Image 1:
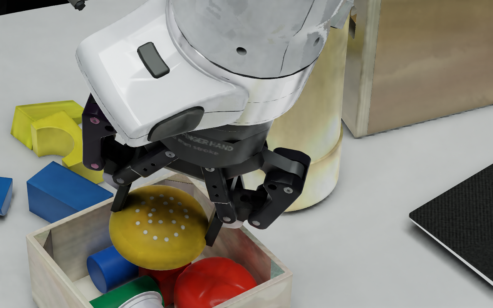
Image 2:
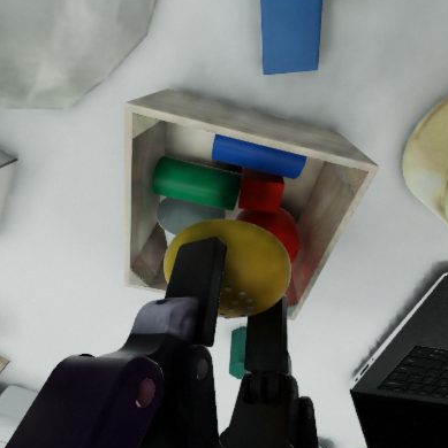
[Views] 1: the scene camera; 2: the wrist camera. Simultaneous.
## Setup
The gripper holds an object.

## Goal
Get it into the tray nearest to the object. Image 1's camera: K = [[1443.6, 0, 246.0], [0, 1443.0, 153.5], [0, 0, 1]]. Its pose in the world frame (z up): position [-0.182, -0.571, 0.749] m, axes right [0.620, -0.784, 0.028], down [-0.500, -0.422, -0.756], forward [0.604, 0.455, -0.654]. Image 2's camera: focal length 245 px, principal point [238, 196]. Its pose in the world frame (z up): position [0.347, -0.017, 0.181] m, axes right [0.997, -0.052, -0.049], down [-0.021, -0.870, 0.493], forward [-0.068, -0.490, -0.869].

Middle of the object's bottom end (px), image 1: [158, 232]
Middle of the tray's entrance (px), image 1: [157, 254]
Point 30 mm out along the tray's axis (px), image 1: [157, 221]
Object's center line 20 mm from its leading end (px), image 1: [160, 213]
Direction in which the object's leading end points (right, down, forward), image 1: [-0.12, 0.68, 0.73]
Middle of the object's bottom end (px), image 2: [228, 261]
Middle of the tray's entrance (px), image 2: [229, 237]
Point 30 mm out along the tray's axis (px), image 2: [225, 275]
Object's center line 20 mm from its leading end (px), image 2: [224, 295]
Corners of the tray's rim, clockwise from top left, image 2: [132, 112], [371, 171], [290, 316], [129, 284]
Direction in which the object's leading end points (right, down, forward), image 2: [0.07, -0.61, 0.79]
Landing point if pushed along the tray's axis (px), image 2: [231, 238]
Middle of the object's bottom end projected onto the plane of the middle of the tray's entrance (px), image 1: [158, 254]

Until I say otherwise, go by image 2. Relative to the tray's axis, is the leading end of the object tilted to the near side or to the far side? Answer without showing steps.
Near side

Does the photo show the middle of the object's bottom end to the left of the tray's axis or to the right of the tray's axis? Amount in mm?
Right, 0.8 mm

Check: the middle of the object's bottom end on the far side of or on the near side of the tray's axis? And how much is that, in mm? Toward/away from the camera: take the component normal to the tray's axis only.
Far side, 0.3 mm

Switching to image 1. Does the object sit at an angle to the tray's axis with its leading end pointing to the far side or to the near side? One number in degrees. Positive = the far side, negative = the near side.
6

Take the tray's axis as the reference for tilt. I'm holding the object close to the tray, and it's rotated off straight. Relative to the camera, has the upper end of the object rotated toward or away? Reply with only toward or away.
toward
